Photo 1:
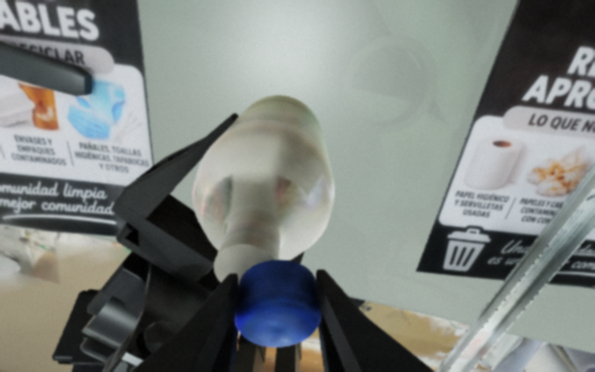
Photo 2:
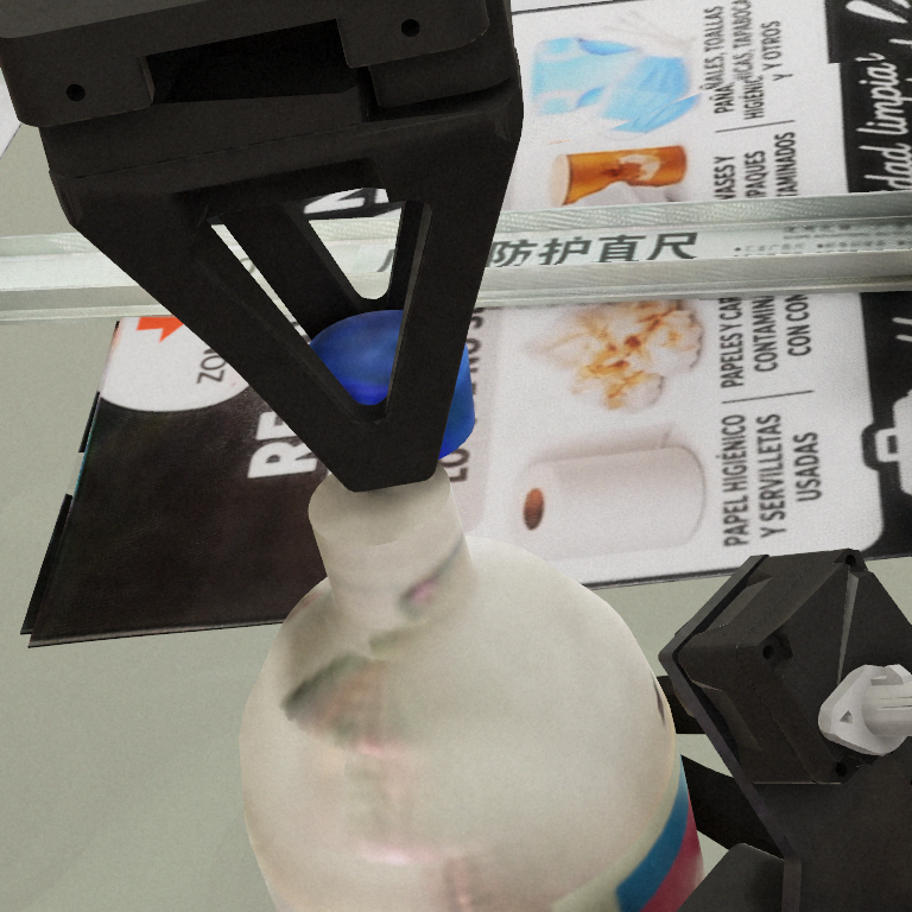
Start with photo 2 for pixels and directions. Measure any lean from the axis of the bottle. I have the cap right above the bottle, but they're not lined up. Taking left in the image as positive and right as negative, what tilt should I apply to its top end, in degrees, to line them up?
7.1°
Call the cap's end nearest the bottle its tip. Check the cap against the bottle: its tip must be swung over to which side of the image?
Right
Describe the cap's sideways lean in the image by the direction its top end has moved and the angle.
Right, 7.1°
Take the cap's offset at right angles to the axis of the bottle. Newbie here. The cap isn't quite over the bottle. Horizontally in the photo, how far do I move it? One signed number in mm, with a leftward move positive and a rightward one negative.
+5 mm
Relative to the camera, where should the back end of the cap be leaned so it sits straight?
Toward the camera
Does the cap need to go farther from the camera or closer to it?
Closer to the camera, by 12 mm.
